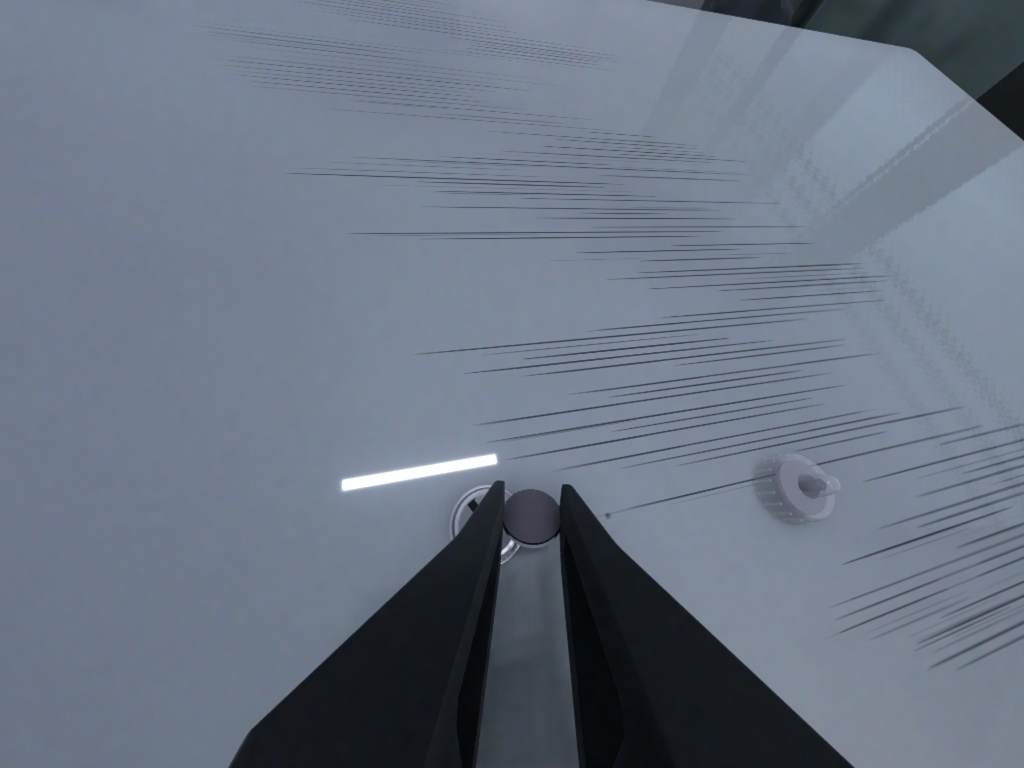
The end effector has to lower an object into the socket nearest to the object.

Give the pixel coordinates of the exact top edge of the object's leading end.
(530, 493)

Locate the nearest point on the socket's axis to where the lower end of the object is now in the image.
(494, 525)

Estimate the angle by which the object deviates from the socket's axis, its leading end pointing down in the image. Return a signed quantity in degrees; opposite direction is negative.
30

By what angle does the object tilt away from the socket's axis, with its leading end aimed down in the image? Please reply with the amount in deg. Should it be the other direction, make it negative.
30

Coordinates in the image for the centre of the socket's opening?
(489, 524)

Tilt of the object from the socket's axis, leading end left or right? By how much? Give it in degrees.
Hard to tell from this view: somewhere between 3 degrees left and 25 degrees right. A closer look or another angle would help.

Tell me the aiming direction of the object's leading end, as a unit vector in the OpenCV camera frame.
[-0.01, 0.81, 0.59]

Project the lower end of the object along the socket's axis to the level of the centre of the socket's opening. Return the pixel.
(521, 519)

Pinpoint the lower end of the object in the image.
(531, 519)

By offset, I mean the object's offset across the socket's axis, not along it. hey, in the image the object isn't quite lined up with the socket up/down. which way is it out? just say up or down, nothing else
up

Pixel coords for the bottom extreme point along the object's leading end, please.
(533, 549)

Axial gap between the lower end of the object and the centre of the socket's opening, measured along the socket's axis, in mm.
Unclear from nearly end-on: probably 6 to 20 mm. A side view would help.
